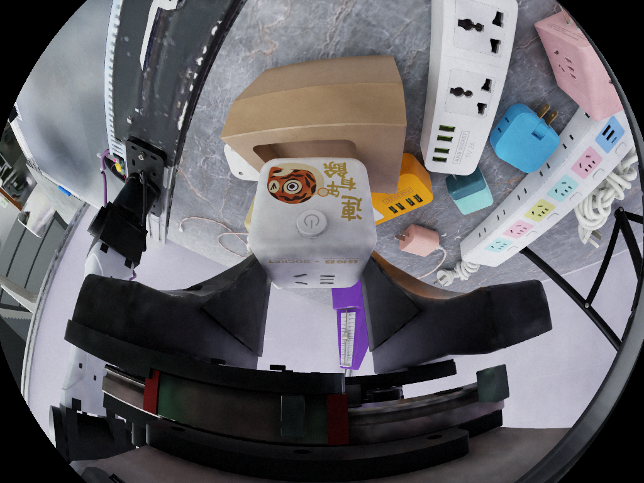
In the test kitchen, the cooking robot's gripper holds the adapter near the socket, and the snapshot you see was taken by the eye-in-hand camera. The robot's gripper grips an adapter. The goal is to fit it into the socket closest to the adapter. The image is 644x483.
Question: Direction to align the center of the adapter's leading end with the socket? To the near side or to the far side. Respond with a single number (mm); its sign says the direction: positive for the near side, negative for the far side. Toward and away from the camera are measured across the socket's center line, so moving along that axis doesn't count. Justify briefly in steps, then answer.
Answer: Leading end at [314, 187], socket at [312, 167]
Gap along the axis ≈ 15.0 mm
Pushed straight in, it lands at [317, 166]
Its miss has a component of 0.9 px to the near side
Scale that way ≈ 0.67 px/mm
Offset = 0.9 / 0.67 = 1.3 mm
So: -1.3
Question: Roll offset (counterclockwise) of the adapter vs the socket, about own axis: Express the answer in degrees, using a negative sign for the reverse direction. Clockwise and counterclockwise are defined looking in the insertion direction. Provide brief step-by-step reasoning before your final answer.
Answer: Across its leading end, its midline runs from [276, 188] to [352, 187]
Matched to the socket, that would run from [278, 193] to [352, 182]
So it's rolled about 13° clockwise
So: -13
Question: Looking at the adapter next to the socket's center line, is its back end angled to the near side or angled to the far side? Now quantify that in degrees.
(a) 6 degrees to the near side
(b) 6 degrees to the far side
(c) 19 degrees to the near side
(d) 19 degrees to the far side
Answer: c
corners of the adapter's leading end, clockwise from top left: [269, 157], [357, 156], [348, 211], [282, 211]
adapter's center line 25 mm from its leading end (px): [313, 220]
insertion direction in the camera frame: [0.11, -0.98, 0.15]
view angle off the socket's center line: 64 degrees
